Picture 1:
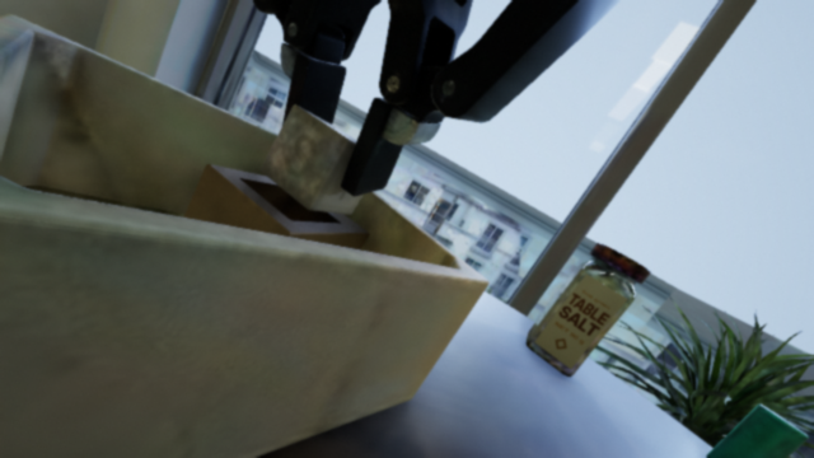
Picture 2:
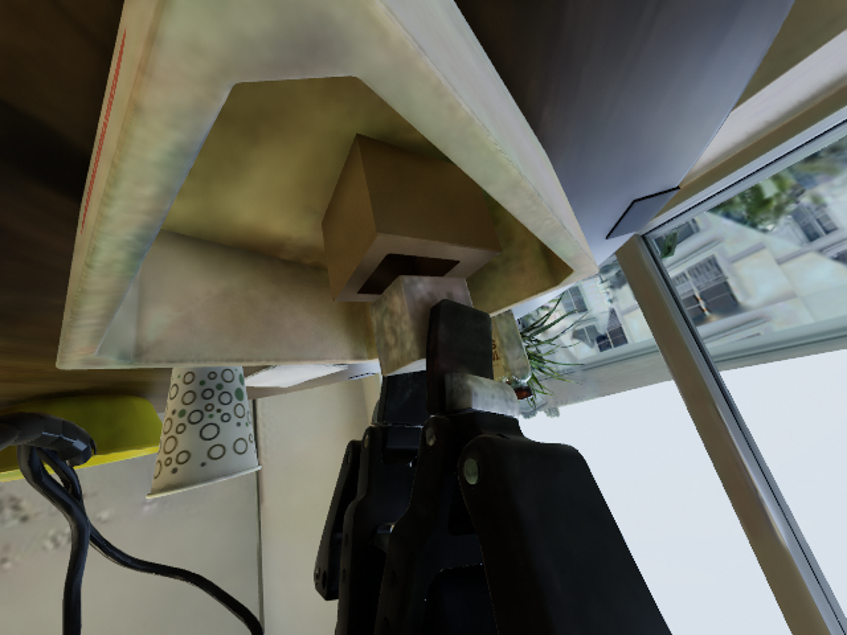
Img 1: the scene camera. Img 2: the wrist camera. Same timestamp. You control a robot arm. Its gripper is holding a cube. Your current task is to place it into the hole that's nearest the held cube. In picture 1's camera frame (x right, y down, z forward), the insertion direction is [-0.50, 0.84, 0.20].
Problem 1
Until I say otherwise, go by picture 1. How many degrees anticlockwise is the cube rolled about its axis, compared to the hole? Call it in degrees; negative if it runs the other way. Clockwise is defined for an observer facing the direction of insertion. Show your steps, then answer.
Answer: Across its leading end, its midline runs from [285, 177] to [332, 213]
Matched to the hole, that would run from [286, 177] to [332, 213]
So it's rolled about 1° anticlockwise
Answer: 1
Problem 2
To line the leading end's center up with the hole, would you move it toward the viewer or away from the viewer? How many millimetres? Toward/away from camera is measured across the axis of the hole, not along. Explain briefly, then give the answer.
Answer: Picture 1: leading end at [308, 194], hole at [293, 202]
Picture 2: leading end at [415, 292], hole at [407, 277]
Let g be the gap along the axis, d the offset away from picture 1's camera, and s the offset to the right in picture 1
s ≈ 3.8 mm
In picture 1 it looks 5.5 mm out along the axis: 0.96 g + 0.29 d = 5.5
In picture 2 it looks 2.0 mm across the axis (right is positive): 1.0 d + 0.1 s = 2.0
Solving: g = 5.2 mm, d = 1.6 mm
Answer: 1.6 mm toward
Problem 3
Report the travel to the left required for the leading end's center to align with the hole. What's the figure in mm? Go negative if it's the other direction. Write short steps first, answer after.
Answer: Leading end at [308, 194], hole at [293, 202]
Gap along the axis ≈ 5.3 mm
Pushed straight in, it lands at [302, 205]
Its miss has a component of 9.4 px to the right
Scale that way ≈ 2.47 px/mm
Offset = 9.4 / 2.47 = 3.8 mm
Answer: 3.8
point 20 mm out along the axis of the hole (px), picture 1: [314, 160]
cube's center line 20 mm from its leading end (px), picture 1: [330, 154]
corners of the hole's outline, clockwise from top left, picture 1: [238, 177], [296, 188], [342, 223], [291, 220]
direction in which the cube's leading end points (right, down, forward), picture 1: [-0.53, 0.83, 0.19]
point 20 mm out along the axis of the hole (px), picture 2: [417, 324]
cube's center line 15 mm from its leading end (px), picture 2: [423, 326]
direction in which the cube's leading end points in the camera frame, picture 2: [-0.22, -0.94, 0.27]
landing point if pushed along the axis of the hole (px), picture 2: [412, 280]
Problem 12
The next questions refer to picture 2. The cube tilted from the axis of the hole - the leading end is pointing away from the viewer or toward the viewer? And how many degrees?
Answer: 2° toward
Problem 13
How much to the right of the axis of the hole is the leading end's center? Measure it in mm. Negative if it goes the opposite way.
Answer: 1.9
